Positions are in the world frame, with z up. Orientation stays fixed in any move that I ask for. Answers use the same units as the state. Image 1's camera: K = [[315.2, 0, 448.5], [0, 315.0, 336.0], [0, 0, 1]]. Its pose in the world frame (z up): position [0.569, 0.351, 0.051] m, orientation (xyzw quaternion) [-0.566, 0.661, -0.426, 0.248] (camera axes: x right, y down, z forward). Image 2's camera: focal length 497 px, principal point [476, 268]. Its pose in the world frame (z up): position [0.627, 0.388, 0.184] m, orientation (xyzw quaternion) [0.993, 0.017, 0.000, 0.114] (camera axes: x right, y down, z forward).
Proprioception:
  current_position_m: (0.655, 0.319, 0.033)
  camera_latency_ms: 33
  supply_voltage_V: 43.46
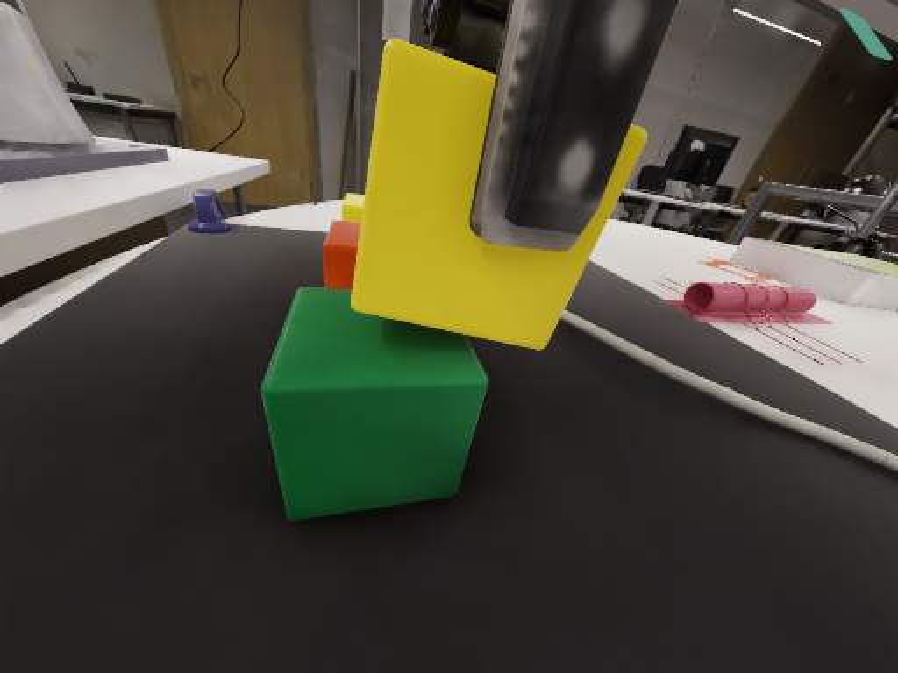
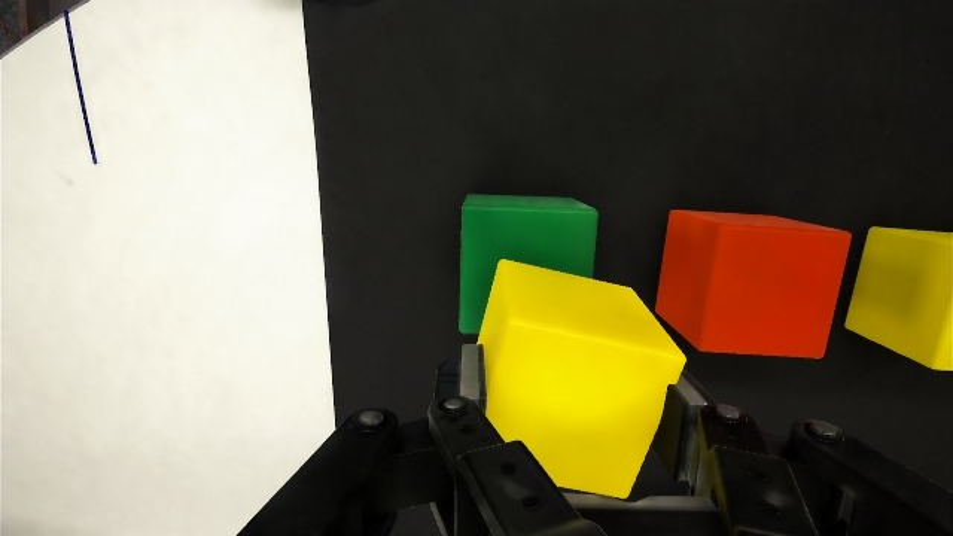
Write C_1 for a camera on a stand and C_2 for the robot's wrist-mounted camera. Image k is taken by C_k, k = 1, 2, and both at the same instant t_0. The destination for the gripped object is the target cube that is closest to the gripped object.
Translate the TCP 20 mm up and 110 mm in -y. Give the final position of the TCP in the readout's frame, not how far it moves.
(0.655, 0.209, 0.053)

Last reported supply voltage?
43.46 V
